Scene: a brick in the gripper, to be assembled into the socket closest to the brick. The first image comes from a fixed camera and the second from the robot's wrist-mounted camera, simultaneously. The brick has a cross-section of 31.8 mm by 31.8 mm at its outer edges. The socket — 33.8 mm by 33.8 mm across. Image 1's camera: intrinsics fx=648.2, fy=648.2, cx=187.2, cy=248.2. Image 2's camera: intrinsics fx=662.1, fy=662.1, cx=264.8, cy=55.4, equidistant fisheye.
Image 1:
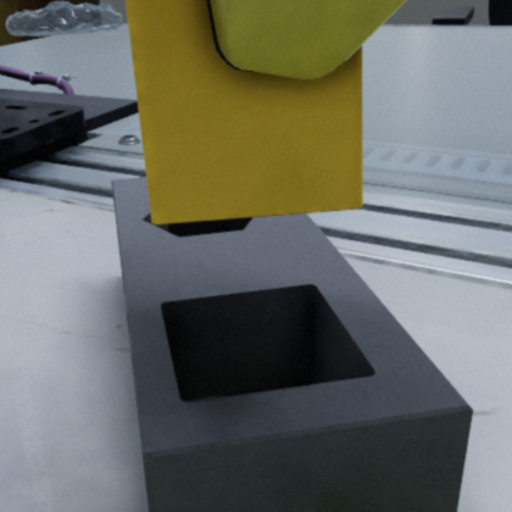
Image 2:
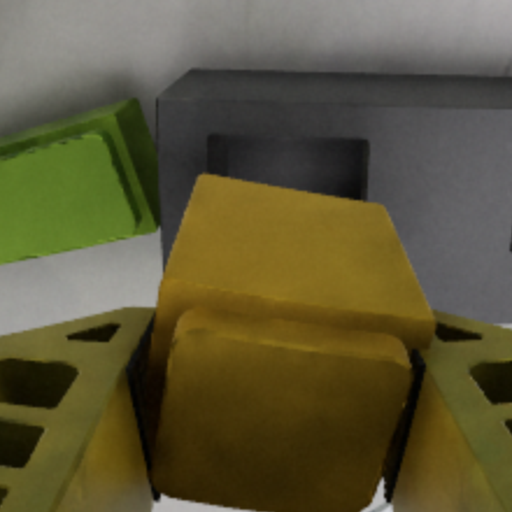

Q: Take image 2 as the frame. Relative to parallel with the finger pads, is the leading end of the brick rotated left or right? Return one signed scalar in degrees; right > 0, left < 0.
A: 0
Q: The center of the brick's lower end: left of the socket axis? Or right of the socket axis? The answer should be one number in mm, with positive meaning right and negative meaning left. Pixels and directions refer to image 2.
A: 0.4
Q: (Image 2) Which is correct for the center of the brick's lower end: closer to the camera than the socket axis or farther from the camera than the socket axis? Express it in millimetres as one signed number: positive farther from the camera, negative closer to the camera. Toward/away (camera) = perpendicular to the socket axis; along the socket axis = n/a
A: -0.6
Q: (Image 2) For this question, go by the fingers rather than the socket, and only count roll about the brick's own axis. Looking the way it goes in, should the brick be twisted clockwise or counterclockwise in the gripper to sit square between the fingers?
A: It should be twisted counterclockwise in the gripper.
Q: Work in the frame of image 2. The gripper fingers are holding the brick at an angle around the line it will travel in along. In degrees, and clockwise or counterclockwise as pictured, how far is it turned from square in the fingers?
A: 10 degrees, clockwise
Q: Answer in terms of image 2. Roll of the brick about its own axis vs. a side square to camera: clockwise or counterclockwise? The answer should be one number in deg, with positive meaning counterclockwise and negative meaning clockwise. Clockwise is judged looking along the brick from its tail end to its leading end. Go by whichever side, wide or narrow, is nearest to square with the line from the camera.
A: -11
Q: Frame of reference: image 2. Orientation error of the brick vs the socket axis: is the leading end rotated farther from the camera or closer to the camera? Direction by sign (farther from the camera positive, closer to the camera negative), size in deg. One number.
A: 2
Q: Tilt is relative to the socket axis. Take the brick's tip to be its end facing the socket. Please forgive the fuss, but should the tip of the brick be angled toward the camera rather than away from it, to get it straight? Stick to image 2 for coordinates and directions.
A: Yes
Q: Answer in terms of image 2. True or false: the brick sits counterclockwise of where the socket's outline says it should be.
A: False.
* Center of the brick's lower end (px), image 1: [251, 189]
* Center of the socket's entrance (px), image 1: [256, 335]
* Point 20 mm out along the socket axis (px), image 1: [255, 239]
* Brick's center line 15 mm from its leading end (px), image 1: [245, 101]
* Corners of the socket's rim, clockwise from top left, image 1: [159, 302], [314, 283], [377, 375], [181, 402]
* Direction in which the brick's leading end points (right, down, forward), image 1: [0.09, 0.94, 0.34]
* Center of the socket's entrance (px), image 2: [286, 212]
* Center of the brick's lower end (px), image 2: [275, 273]
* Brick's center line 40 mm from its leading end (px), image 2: [275, 420]
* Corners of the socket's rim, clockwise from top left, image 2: [206, 133], [369, 138], [361, 284], [209, 277]
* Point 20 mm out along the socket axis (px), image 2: [277, 253]
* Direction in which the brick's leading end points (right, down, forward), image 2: [0.01, -0.13, 0.99]
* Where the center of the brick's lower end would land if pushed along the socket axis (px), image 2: [288, 210]
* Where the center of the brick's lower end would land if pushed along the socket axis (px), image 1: [253, 334]
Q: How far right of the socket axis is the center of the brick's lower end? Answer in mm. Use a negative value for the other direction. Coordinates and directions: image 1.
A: -0.6
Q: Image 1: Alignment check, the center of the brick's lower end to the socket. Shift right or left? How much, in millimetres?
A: Right, 0.6 mm
